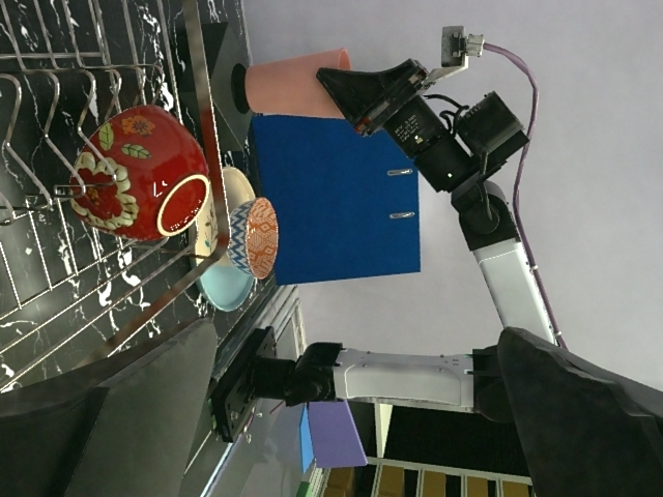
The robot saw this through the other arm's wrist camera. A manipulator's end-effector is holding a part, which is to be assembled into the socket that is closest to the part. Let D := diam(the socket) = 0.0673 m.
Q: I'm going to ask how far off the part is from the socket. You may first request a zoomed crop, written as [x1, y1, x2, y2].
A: [200, 30, 350, 180]
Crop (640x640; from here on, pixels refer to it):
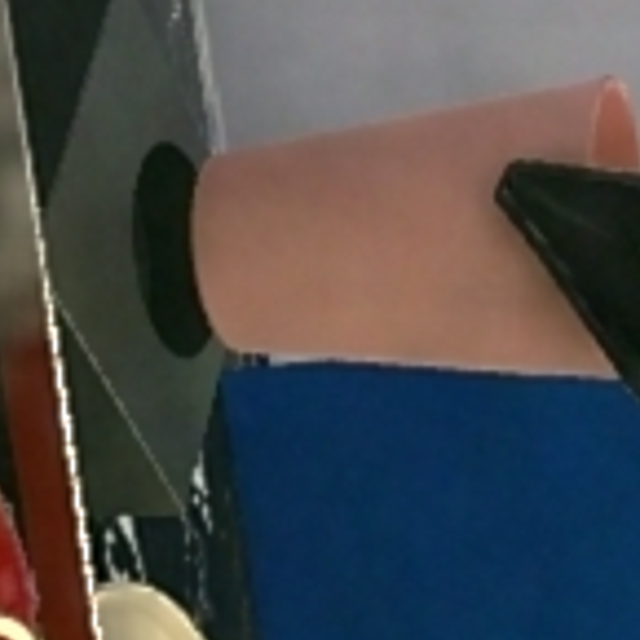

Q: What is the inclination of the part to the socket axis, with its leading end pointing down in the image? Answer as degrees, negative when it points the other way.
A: 0

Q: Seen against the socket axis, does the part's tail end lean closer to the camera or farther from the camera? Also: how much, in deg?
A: 0°

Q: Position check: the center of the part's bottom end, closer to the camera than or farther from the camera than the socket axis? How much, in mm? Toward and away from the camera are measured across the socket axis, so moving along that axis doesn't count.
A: Hard to tell from this view: probably between 18 mm closer and 3 mm closer. I'd look again from closer, or from another side.

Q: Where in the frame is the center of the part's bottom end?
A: (228, 253)

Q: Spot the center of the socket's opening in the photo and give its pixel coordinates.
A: (177, 252)

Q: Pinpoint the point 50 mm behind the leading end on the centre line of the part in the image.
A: (376, 245)

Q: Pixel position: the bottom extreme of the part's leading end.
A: (237, 351)

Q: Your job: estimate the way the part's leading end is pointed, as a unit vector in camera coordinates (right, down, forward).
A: [-0.97, -0.03, 0.24]

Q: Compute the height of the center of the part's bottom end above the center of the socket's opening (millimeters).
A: 20 mm

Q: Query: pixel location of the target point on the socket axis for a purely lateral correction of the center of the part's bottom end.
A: (235, 248)

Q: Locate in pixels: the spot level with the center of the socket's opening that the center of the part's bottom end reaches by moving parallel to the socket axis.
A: (169, 257)
